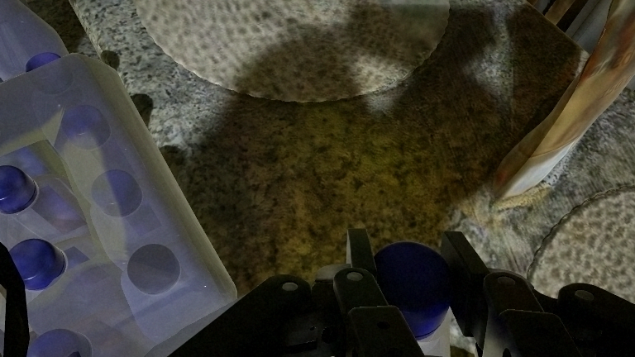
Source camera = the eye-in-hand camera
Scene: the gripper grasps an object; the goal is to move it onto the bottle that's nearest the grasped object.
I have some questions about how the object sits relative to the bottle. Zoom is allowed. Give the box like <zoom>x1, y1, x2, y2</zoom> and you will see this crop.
<zoom>250, 147, 460, 357</zoom>
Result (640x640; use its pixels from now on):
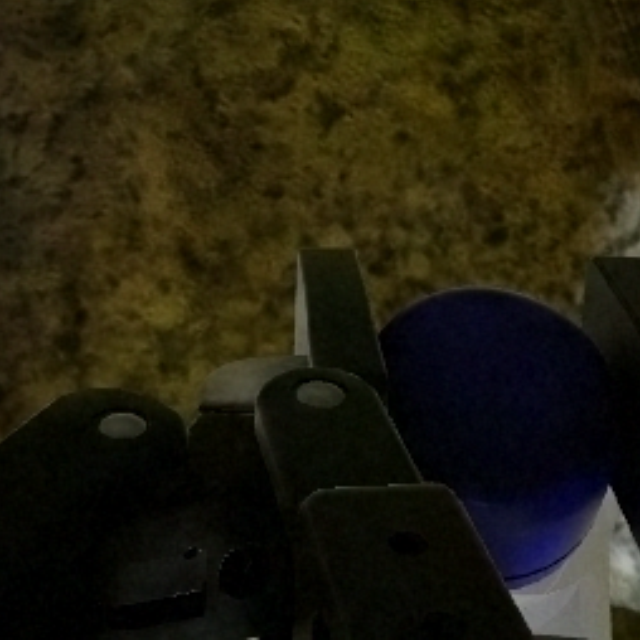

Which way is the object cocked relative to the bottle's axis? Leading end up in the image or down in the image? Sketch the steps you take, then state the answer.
Leading end at [469, 468]
20 mm back along its center line: [494, 388]
If it were straight, that would be at [518, 427]
The difference has a component of 41.0 px up in the image
At about 9.02 px/mm, that's 41.0 / 9.02 = 4.5 mm
Its rear end leans asin(4.5 / 20) = 13° that way, so its leading end points down in the image
Answer: Down
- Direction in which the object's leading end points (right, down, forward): [0.01, 0.67, 0.75]
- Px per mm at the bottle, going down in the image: 8.1
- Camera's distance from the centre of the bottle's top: 17.6 cm
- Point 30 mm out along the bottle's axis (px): [600, 426]
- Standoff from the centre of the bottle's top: 5.1 mm
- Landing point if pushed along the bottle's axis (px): [458, 477]
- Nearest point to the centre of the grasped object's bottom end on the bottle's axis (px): [528, 477]
